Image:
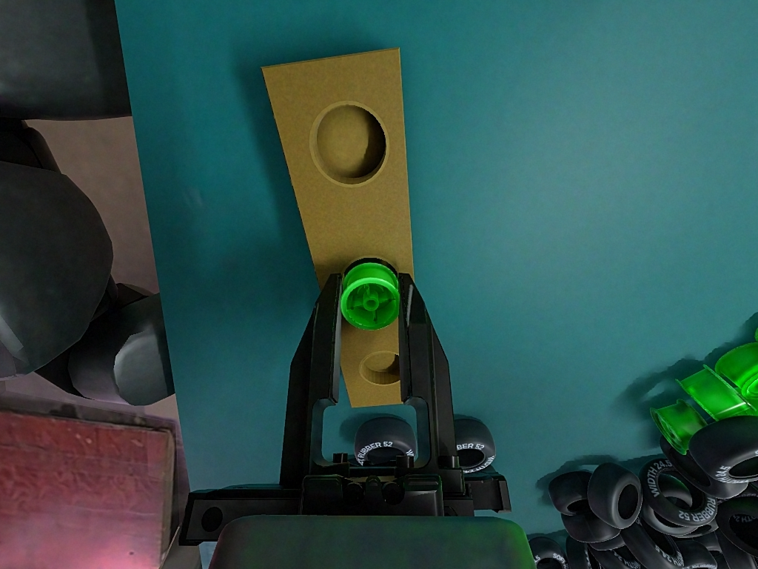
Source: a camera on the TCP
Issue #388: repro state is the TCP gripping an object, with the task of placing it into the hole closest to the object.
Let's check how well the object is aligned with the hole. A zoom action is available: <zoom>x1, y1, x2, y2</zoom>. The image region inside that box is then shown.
<zoom>270, 200, 390, 320</zoom>
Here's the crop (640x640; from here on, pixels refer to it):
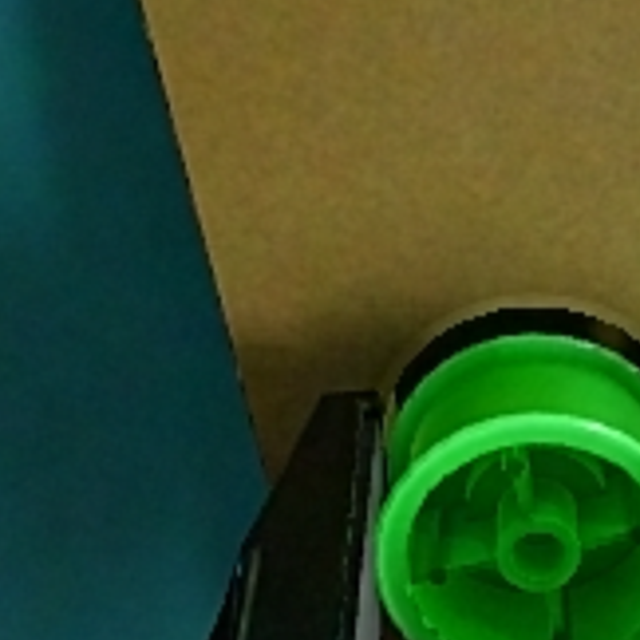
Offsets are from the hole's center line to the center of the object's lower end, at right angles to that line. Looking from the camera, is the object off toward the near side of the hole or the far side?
Far side
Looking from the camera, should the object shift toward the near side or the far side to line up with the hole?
Near side
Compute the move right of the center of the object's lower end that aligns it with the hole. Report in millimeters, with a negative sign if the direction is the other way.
-0.1
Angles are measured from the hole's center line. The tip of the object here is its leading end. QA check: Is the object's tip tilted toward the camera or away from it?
The tip is tilted 5° away from the camera.
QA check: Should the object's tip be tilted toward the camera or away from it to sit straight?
The tip should be tilted 5° toward the camera.
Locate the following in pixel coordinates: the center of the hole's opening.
(536, 441)
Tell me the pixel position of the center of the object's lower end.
(536, 467)
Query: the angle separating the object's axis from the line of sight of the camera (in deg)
29°
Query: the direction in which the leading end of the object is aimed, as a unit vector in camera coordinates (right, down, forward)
[-0.03, -0.47, 0.88]
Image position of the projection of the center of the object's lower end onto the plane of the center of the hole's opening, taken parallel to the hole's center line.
(536, 459)
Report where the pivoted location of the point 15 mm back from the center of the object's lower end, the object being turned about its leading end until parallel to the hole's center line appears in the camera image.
(534, 569)
